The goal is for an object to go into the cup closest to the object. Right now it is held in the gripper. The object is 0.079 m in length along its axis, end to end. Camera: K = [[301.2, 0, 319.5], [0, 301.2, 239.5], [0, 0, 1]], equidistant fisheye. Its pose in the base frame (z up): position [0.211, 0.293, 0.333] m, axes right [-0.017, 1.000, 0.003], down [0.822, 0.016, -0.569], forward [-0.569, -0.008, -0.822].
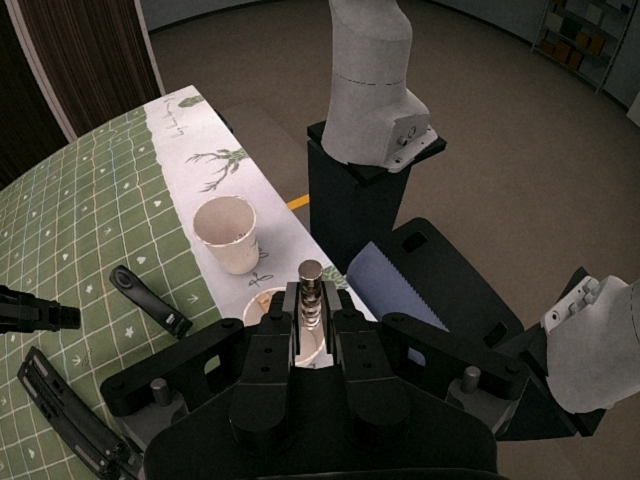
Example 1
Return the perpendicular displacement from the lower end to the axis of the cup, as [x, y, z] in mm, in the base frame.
[-17.1, -26.2, 0.0]
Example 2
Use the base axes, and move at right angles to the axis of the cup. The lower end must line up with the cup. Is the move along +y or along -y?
-y
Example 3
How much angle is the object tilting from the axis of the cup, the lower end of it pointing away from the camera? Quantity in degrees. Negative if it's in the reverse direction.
-1
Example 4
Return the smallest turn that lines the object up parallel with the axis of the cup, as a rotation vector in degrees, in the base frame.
[1, 1, 0]
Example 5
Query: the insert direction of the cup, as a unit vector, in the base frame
[0.00, 0.00, -1.00]
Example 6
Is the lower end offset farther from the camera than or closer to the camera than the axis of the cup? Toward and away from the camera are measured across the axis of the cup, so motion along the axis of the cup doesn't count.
closer
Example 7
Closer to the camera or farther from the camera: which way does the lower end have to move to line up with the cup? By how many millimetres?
23.2 mm farther
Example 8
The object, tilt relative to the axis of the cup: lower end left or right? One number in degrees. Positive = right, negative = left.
-1
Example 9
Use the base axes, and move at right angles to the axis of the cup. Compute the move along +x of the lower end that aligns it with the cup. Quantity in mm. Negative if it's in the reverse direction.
-17.1
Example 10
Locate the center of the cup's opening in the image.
(283, 325)
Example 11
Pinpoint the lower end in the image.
(311, 326)
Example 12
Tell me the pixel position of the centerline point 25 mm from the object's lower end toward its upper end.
(311, 313)
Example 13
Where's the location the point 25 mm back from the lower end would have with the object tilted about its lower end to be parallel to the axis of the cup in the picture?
(310, 314)
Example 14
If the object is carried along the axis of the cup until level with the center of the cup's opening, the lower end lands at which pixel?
(312, 345)
